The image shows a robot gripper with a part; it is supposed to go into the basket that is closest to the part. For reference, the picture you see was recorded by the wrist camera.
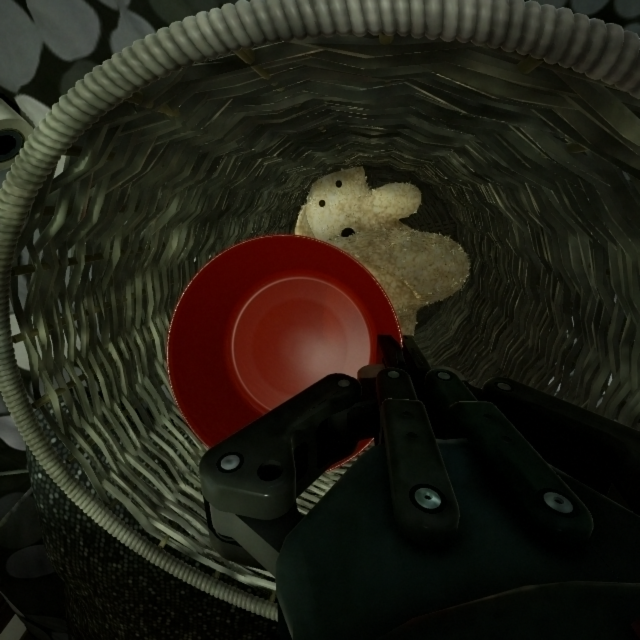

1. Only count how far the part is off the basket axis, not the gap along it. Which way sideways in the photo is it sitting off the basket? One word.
left
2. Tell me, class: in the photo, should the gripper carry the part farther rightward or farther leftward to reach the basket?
It should carry it farther rightward.
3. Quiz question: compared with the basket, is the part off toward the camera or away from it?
Away from it
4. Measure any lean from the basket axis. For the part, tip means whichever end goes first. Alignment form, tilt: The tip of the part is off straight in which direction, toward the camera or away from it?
The tip is off straight by 23° away from the camera.
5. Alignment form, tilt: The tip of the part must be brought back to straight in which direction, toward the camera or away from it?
The tip must be brought back 23° toward the camera.
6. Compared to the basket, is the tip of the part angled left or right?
Right.
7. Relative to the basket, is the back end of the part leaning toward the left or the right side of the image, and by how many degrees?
Toward the left side, 7 degrees
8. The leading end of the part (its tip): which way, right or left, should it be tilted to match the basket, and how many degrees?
Left, 7°
